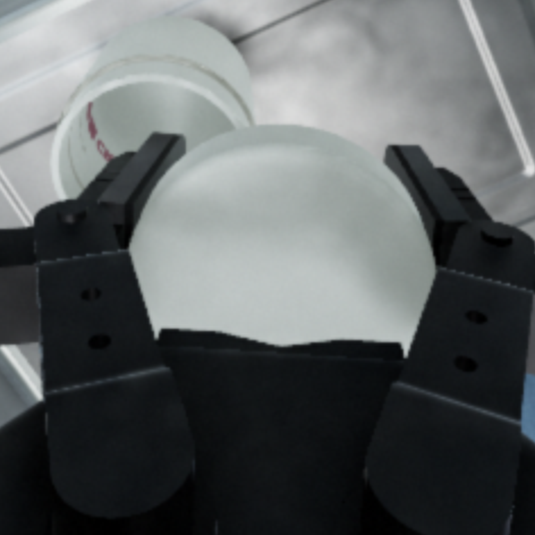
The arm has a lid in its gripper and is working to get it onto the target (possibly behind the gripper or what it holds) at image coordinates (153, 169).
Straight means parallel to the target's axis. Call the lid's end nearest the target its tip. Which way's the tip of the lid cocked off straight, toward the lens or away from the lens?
Away
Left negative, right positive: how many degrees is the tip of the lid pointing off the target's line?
5°
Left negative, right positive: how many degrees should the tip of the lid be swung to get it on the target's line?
-5°
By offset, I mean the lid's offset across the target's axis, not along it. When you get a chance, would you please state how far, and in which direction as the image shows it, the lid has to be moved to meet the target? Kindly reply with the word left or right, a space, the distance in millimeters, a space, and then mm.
left 27 mm
